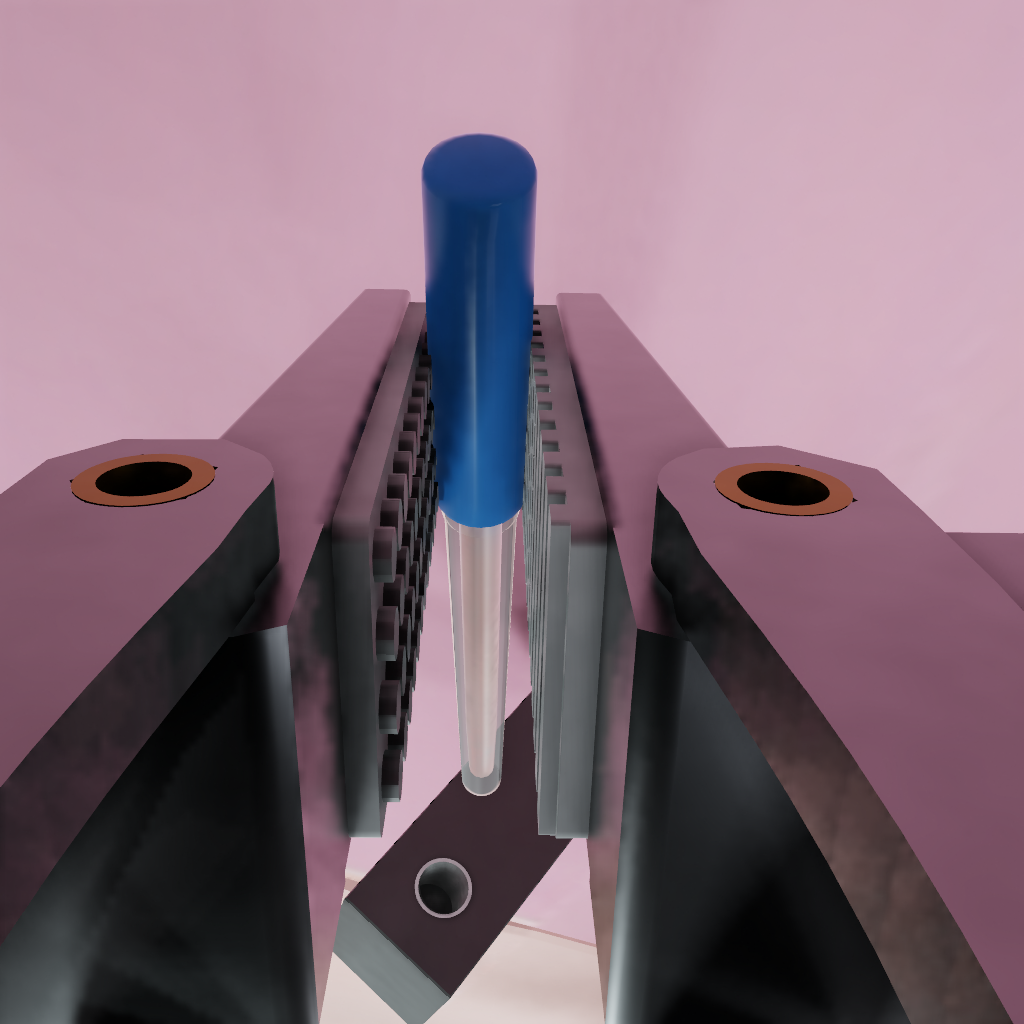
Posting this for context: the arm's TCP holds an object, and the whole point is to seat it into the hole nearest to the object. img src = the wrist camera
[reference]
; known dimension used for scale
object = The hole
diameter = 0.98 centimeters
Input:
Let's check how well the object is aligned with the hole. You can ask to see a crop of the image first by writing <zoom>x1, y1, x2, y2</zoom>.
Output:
<zoom>350, 680, 670, 1000</zoom>
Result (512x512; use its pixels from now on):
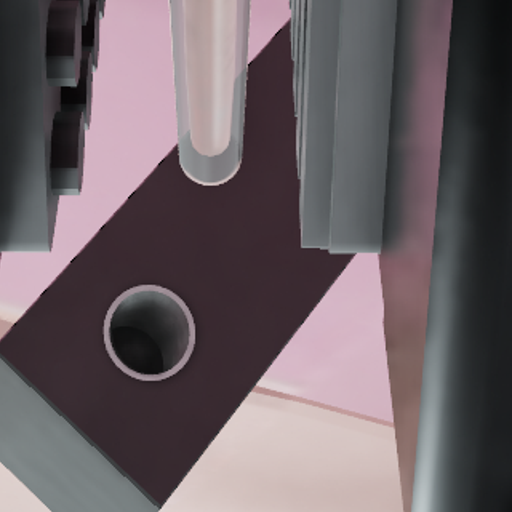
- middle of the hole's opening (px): (149, 332)
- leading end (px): (210, 158)
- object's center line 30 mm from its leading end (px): (209, 40)
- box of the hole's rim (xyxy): [109, 290, 189, 374]
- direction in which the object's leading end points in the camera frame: [-0.02, 0.58, 0.81]
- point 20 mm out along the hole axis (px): (185, 282)
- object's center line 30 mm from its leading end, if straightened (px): (282, 43)
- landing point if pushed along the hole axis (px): (152, 251)
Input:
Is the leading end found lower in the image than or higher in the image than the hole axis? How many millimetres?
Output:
higher, 9.7 mm
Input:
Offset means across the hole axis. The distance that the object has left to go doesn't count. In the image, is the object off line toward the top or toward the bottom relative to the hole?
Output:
Toward the top
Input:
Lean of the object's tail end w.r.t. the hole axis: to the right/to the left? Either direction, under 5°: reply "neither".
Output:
left
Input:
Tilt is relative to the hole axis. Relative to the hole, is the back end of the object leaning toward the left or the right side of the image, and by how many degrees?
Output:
Toward the left side, 13 degrees
